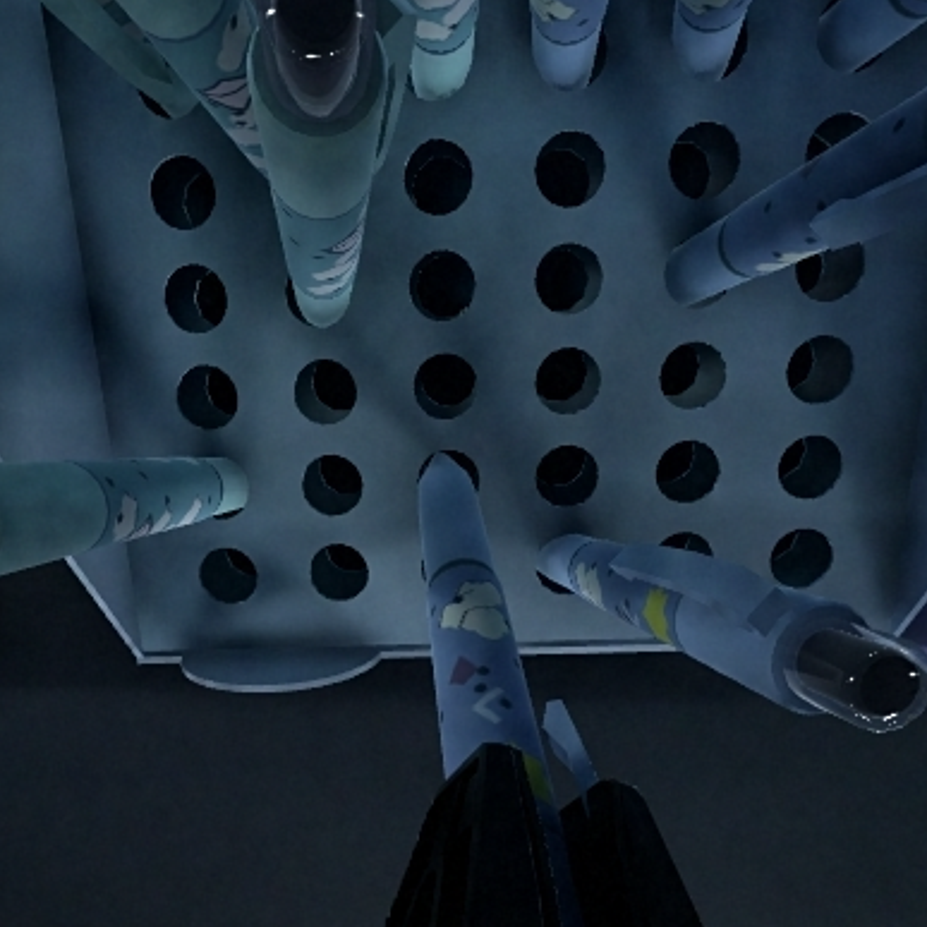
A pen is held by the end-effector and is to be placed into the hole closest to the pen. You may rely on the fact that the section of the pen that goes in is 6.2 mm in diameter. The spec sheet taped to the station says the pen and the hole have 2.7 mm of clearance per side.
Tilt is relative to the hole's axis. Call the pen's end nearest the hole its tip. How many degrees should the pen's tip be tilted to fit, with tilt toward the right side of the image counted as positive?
7°
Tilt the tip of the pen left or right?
Right
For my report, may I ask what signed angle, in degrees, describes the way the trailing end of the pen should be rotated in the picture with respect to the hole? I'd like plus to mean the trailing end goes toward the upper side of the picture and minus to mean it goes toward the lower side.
+13°
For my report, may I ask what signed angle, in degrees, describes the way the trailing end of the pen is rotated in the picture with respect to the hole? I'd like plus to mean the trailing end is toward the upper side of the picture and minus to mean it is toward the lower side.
-13°
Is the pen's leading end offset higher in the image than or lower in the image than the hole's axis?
higher
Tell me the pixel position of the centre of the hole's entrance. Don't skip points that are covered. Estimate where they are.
(448, 481)
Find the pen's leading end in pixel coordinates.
(439, 457)
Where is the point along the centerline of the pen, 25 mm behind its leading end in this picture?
(450, 515)
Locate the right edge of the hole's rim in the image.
(480, 481)
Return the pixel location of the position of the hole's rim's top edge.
(448, 449)
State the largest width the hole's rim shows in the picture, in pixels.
62 px
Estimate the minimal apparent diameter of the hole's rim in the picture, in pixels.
62 px
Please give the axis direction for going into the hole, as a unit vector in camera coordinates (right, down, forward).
[0.08, -0.36, 0.93]
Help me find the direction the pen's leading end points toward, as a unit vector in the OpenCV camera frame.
[-0.04, -0.56, 0.83]
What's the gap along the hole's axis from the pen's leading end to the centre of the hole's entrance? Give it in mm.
Unclear from nearly end-on: roughly 0 to 5 mm. A look from the side would help.
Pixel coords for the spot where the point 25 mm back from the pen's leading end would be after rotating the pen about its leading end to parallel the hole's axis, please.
(431, 481)
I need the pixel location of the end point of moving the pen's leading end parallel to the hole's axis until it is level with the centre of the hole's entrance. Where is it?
(440, 456)
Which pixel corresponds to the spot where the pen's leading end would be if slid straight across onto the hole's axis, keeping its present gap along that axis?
(448, 482)
